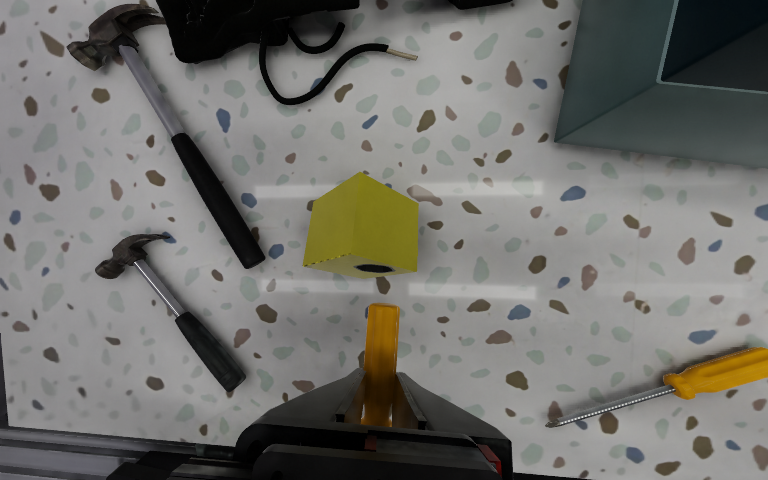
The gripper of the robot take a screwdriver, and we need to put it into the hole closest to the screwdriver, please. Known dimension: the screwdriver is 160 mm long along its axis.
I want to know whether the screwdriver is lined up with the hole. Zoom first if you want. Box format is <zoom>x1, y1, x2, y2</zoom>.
<zoom>280, 210, 530, 460</zoom>
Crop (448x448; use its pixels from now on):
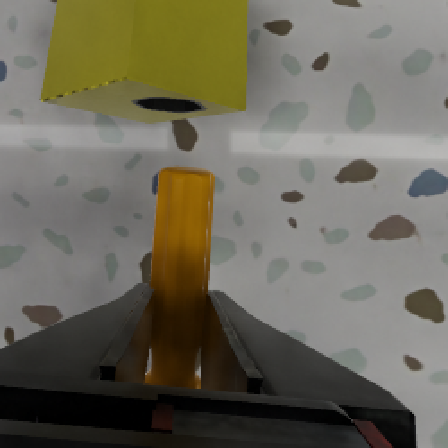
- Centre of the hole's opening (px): [169, 105]
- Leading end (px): [187, 168]
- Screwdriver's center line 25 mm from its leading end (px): [181, 251]
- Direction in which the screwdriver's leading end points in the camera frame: [0.07, -0.99, 0.14]
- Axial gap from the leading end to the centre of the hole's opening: 20.3 mm
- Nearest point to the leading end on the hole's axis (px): [164, 167]
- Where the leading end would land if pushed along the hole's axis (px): [191, 105]
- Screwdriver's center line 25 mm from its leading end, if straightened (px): [182, 254]

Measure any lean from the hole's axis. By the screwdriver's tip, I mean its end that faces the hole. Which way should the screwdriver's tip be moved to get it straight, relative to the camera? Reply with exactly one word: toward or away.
away

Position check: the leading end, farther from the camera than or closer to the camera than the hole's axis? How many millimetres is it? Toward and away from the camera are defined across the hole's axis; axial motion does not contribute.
Hard to tell from this view: probably between 9.0 mm closer and 4.0 mm farther. I'd look again from closer, or from another side.

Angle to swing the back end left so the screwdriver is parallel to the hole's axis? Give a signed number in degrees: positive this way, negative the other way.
0

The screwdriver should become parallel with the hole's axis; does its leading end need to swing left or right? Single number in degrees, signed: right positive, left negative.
0
